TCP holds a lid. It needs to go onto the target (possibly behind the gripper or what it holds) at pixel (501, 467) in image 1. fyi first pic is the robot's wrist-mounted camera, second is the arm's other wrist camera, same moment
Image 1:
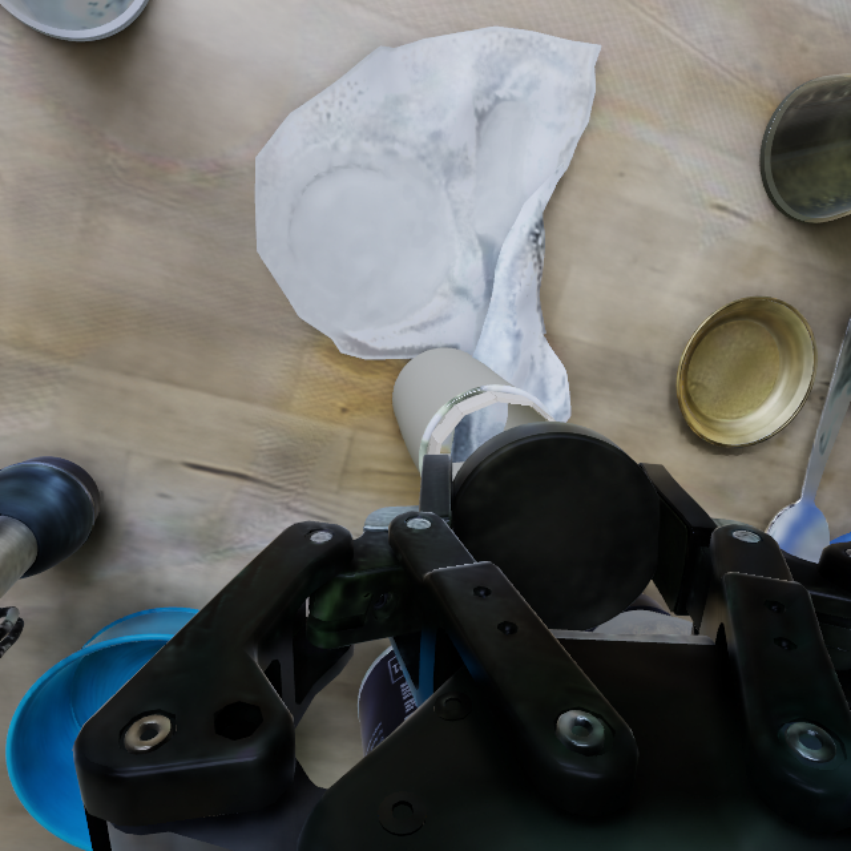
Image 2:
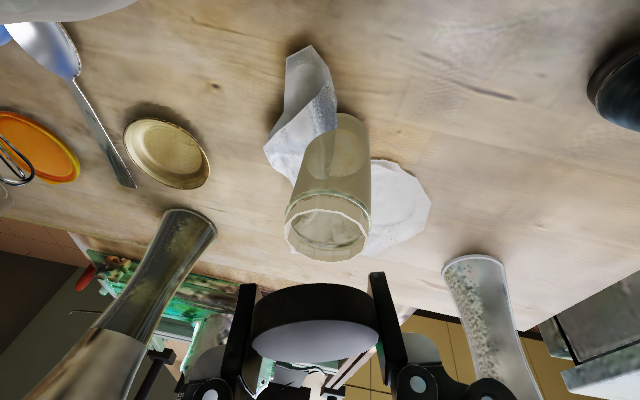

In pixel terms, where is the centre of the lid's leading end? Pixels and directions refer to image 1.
[545, 518]
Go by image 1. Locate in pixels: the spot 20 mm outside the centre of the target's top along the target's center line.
[522, 490]
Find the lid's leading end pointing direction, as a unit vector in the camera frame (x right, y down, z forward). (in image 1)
[0.01, -0.21, 0.98]
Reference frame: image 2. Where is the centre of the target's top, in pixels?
[324, 238]
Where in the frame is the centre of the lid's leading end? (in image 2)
[314, 311]
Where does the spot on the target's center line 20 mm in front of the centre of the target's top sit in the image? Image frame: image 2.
[319, 271]
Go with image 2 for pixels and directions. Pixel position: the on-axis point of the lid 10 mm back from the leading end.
[315, 336]
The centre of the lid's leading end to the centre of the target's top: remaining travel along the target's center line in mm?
39.3 mm
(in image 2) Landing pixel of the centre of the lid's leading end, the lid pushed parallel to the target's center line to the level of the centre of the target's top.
[325, 238]
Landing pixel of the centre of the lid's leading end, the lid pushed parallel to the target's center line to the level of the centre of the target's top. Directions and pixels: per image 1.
[500, 468]
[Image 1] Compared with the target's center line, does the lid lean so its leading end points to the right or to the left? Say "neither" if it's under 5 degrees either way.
right
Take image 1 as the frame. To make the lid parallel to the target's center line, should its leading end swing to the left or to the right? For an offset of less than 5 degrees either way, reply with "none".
left
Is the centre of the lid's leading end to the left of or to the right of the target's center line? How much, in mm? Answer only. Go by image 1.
0.5 mm left
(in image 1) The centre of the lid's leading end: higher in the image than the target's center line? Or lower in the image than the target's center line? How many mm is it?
0.3 mm lower
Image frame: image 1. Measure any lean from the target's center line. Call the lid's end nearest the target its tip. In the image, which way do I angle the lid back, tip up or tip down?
Tip up
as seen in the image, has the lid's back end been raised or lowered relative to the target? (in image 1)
it's been raised.
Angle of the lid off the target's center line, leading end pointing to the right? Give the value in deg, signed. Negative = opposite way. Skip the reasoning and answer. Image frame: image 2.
-11
